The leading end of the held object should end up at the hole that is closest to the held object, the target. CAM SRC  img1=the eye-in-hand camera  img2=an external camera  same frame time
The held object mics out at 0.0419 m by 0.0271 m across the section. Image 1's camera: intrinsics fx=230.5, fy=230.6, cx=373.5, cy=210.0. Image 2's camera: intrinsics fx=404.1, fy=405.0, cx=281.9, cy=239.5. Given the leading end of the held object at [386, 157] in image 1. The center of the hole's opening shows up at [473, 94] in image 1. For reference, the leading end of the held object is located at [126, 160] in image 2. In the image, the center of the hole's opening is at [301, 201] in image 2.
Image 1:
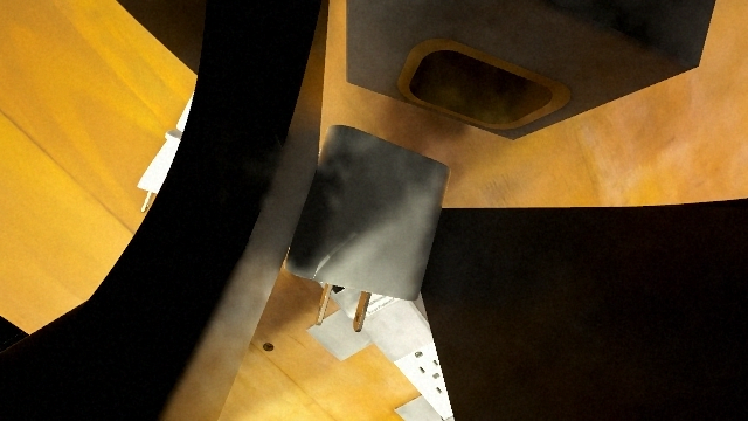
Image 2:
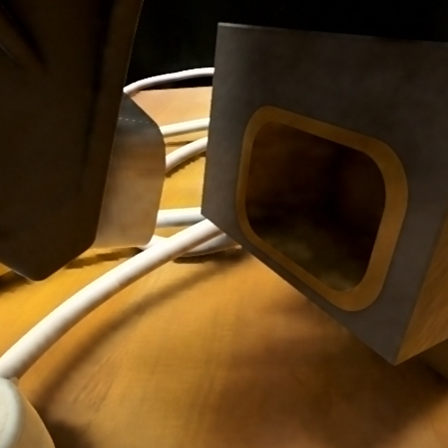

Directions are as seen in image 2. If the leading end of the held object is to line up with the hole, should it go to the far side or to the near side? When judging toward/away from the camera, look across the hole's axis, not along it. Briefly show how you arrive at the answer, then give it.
Image 2: leading end at [126, 160], hole at [301, 201]
Image 1: leading end at [386, 157], hole at [473, 94]
Let g be the gap along the axis, d the offset away from image 2's camera, and s the offset downward in image 2
s ≈ -10.9 mm
In image 2 it looks 38.9 mm out along the axis: 0.75 g + 0.66 d + 0.05 s = 38.9
In image 1 it looks -22.0 mm across the axis (right is positive): -1.0 d - 0.06 s = -22.0
Solving: g = 32.7 mm, d = 22.7 mm
Answer: Near side
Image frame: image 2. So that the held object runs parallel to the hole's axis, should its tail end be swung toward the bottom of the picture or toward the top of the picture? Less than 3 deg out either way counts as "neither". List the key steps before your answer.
Leading end at [126, 160]
10 mm back along its center line: [78, 157]
If it were straight, that would be at [78, 160]
The difference has a component of 3.3 px toward the top of the picture
At about 4.83 px/mm, that's 3.3 / 4.83 = 0.7 mm
Its tail end leans asin(0.7 / 10) = 4° that way, so its leading end points toward the bottom of the picture
Answer: Down
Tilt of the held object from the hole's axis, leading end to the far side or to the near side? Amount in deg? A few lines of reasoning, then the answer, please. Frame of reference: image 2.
Leading end at [126, 160]
10 mm back along its center line: [78, 157]
If it were straight, that would be at [78, 160]
The difference has a component of 0.1 px to the near side
At about 1.16 px/mm, that's 0.1 / 1.16 = 0.1 mm
Its tail end leans asin(0.1 / 10) = 1° that way, so its leading end points to the far side
Answer: Far side, 1 deg
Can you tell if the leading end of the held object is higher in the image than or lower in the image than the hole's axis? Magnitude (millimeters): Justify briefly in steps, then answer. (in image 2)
Leading end at [126, 160], hole at [301, 201]
Gap along the axis ≈ 32.6 mm
Pushed straight in, it lands at [245, 160]
Its miss has a component of 43.0 px toward the top of the picture
Scale that way ≈ 3.93 px/mm
Offset = 43.0 / 3.93 = 10.9 mm
Answer: Higher, 10.9 mm
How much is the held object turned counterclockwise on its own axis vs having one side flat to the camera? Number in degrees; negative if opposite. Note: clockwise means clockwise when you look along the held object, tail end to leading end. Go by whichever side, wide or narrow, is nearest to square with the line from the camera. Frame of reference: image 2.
-22
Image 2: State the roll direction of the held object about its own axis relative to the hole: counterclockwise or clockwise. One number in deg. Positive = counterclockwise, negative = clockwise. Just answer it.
-8
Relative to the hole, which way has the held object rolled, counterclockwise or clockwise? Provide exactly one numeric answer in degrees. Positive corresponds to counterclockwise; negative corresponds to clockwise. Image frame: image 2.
-8
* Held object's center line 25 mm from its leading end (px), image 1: [365, 228]
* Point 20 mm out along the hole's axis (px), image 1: [459, 146]
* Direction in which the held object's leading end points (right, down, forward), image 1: [0.28, -0.96, 0.09]
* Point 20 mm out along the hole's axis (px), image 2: [229, 207]
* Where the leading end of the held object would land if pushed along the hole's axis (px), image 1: [412, 65]
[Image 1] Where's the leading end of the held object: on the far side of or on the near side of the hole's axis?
Near side
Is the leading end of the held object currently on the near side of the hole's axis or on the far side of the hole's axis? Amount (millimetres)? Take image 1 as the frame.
Near side, 9.2 mm
